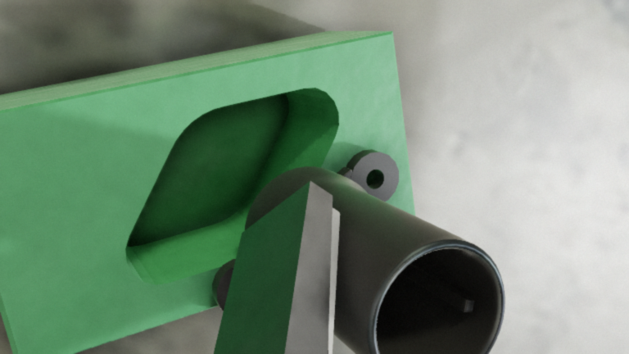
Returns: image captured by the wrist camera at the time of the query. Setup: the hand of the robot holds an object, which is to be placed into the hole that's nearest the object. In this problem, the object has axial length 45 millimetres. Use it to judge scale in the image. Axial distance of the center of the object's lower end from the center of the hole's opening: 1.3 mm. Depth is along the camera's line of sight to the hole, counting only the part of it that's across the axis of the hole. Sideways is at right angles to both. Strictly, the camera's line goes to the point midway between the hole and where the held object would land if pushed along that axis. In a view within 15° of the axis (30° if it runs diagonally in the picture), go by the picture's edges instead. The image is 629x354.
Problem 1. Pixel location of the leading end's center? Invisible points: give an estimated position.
[305, 229]

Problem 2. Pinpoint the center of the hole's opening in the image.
[237, 184]

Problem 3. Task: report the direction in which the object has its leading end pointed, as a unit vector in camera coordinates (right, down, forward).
[-0.41, -0.20, 0.89]

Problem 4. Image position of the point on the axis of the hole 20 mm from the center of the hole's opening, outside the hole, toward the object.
[278, 209]

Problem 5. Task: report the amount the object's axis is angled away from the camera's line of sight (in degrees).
28

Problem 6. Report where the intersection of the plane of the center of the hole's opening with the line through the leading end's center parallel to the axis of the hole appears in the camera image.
[302, 227]

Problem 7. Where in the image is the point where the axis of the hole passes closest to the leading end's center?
[239, 185]

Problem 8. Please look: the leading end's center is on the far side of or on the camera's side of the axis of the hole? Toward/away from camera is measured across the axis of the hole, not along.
Far side

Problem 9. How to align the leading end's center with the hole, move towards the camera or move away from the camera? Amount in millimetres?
15.7 mm towards
